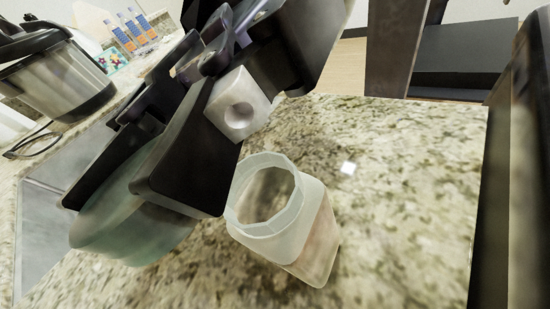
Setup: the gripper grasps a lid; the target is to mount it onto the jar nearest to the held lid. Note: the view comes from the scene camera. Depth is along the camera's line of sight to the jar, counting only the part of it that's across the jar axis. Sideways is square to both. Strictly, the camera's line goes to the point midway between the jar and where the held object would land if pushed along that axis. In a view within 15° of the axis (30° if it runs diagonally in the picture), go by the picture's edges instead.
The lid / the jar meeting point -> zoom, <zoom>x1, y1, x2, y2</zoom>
<zoom>80, 9, 380, 309</zoom>
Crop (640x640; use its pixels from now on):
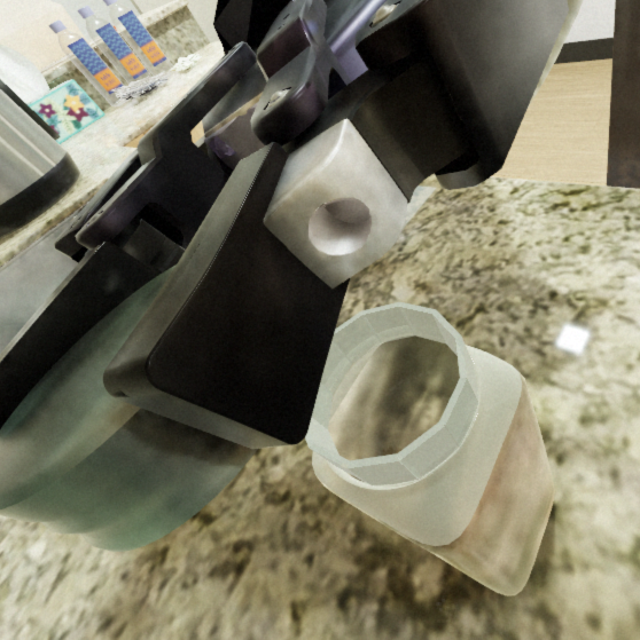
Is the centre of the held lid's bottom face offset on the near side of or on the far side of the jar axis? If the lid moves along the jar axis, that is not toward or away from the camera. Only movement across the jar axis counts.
far side
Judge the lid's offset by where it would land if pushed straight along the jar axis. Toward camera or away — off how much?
10.3 mm away from the camera.
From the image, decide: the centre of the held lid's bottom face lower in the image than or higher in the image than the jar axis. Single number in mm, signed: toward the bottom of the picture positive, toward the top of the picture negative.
24.5
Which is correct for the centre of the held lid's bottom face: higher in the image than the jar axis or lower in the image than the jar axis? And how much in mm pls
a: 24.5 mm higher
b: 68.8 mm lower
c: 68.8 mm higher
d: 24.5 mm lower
d
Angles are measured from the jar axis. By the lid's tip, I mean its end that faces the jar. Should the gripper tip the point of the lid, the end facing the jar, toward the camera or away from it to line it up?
Away from it
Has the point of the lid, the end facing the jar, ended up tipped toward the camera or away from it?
Toward the camera
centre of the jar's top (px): (377, 374)
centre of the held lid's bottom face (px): (202, 403)
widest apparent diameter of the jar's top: 187 px
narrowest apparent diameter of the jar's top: 145 px
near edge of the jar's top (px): (447, 421)
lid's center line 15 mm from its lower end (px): (121, 352)
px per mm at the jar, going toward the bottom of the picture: 4.7
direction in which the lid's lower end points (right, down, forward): [0.47, 0.64, 0.60]
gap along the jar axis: 18.9 mm
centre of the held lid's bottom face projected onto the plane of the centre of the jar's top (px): (268, 442)
